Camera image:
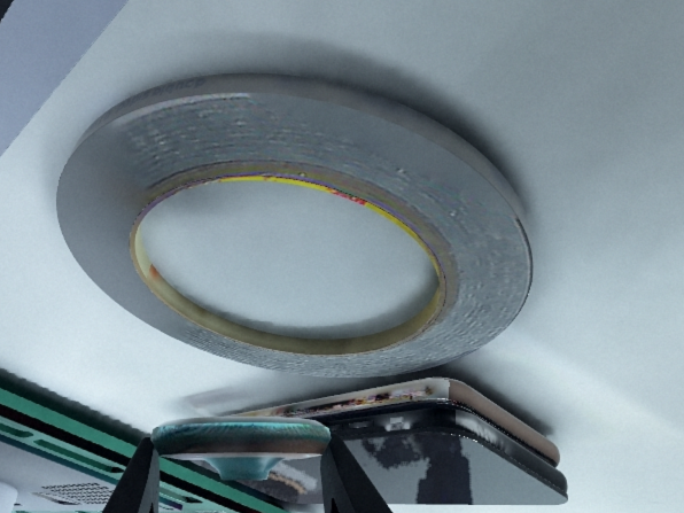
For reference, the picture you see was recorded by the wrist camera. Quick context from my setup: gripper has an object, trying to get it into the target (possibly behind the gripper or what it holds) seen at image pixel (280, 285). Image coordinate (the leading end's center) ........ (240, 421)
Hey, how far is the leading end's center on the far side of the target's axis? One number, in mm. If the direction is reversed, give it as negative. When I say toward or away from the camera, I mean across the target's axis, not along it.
9.6
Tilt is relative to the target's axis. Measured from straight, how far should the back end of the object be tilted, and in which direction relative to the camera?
13°, toward the camera
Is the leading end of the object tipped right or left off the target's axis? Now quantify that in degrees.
Left, 13°
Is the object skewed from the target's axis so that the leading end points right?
No
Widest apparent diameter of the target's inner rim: 309 px
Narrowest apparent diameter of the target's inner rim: 166 px
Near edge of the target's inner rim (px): (304, 185)
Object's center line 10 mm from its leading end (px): (240, 463)
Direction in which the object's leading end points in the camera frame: [-0.01, -0.96, 0.28]
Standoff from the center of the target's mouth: 35.2 mm
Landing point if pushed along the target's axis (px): (267, 300)
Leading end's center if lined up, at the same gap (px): (253, 411)
